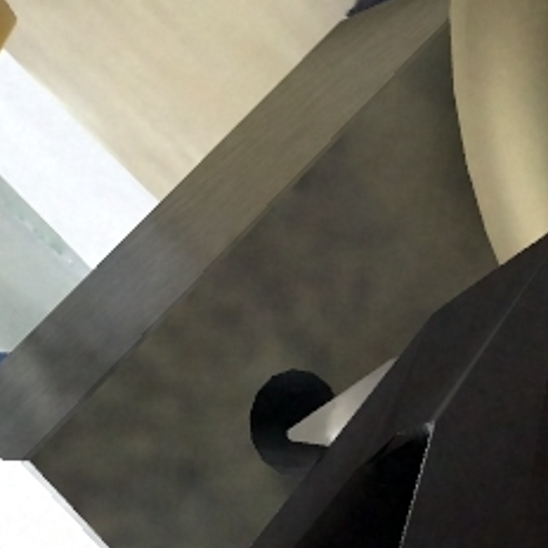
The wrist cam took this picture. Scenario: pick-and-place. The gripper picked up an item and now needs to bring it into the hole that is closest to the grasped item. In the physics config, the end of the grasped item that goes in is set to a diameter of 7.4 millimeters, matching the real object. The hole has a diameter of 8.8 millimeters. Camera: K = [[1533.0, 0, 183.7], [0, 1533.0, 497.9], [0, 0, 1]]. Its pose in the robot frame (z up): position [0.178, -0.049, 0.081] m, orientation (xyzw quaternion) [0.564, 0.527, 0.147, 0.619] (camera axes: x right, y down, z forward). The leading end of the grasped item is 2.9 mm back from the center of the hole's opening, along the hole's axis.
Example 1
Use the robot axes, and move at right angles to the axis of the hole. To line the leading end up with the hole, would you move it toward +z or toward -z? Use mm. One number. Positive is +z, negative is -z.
-1.8

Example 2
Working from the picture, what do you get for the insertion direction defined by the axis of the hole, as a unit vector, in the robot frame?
[0.54, -0.84, 0.00]

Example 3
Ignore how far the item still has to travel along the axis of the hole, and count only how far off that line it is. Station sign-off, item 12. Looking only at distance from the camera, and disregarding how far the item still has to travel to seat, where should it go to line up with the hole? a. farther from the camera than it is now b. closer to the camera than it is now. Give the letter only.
a

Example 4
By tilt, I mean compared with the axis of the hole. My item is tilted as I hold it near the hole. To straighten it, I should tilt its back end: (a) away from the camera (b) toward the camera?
a

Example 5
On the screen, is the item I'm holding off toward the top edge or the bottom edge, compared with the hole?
bottom

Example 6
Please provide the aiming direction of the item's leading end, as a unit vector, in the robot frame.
[0.64, -0.77, 0.05]
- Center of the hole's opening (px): [296, 422]
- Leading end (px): [293, 434]
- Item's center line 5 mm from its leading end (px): [321, 427]
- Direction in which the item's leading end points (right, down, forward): [-0.36, 0.06, 0.93]
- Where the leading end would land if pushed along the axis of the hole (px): [275, 434]
